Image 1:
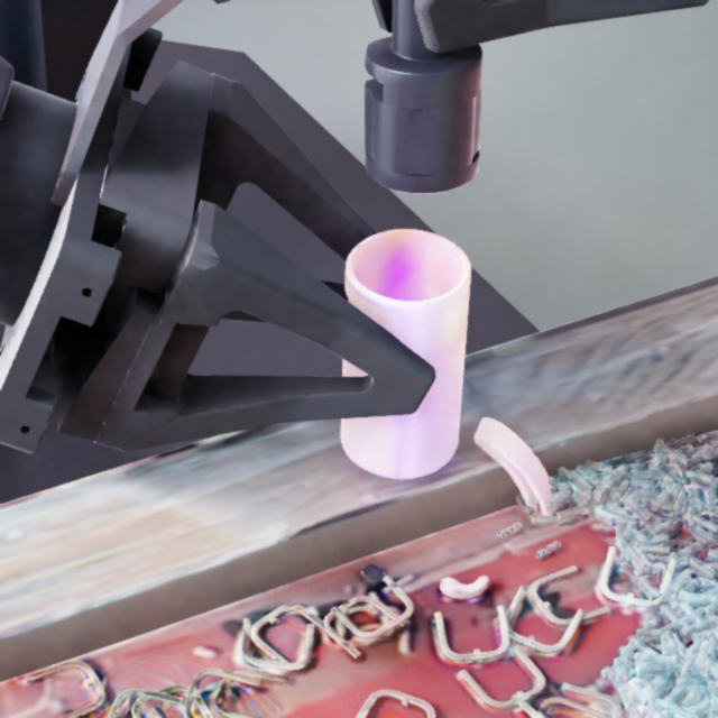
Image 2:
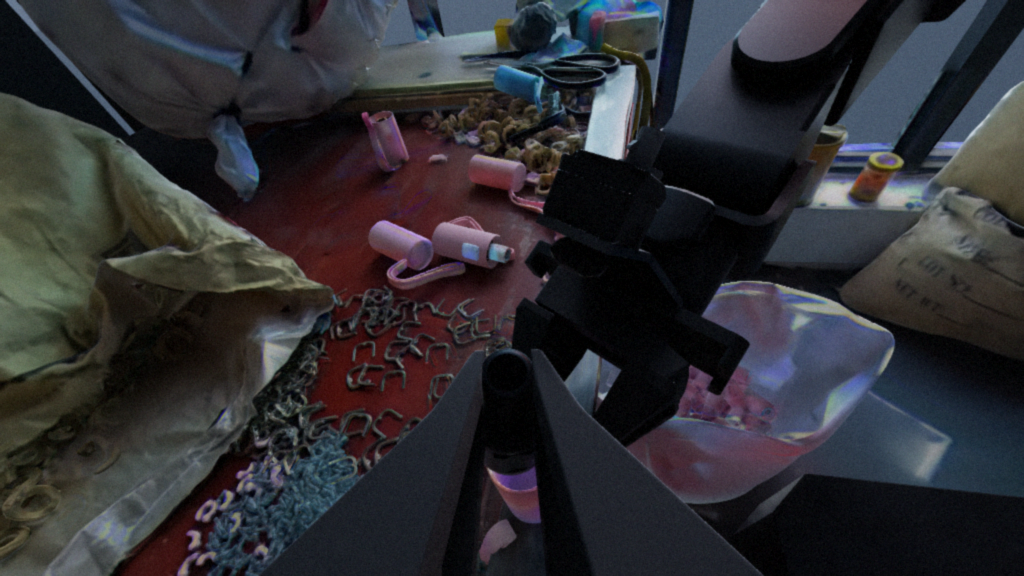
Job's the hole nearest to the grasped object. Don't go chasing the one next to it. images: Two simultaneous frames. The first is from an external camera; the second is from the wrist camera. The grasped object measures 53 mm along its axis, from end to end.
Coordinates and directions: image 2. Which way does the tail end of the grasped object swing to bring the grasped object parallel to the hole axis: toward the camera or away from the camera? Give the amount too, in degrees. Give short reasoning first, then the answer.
If it were straight, the grasped object would be seen about 22° from end-on
It's seen about 17° from end-on
Its tail end leans 22 - 17 = 5° toward the camera, so its lower end points away from the camera
So: away, 5°
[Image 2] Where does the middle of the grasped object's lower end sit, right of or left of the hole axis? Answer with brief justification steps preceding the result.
Lower end at (510, 435), hole at (520, 454)
Gap along the axis ≈ 28.2 mm
Pushed straight in, it lands at (519, 460)
Its miss has a component of 3.0 px left
Scale that way ≈ 2.39 px/mm
Offset = 3.0 / 2.39 = 1.3 mm
So: left
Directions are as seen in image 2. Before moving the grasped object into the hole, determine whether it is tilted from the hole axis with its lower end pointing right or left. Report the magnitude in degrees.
left, 5°
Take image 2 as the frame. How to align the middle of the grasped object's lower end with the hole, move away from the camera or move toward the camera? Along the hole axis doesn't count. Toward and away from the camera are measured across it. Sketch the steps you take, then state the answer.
Image 2: lower end at (510, 435), hole at (520, 454)
Image 1: lower end at (422, 169), hole at (408, 265)
Let g be the gap along the axis, d the offset away from image 2's camera, and s the offset to the right in image 2
s ≈ -1.3 mm
In image 2 it looks 7.3 mm out along the axis: 0.33 g + 0.95 d + 0.01 s = 7.3
In image 1 it looks 23.2 mm out along the axis: 0.8 g - 0.54 d + 0.27 s = 23.2
Solving: g = 28.1 mm, d = -2.0 mm
So: away
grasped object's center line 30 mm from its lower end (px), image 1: (423, 53)
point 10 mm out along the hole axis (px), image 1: (410, 233)
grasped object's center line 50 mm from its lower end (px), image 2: (507, 376)
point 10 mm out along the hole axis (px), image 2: (518, 446)
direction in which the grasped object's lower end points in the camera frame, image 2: [0.01, 0.61, 0.79]
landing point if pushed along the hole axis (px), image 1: (416, 262)
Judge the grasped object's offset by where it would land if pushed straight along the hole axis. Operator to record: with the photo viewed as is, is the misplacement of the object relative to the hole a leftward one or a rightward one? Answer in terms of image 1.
Rightward
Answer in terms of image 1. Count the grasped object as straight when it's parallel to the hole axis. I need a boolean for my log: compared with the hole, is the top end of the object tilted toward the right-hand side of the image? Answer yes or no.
no
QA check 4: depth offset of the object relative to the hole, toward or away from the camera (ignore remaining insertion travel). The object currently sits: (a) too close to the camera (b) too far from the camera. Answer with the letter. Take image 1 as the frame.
b
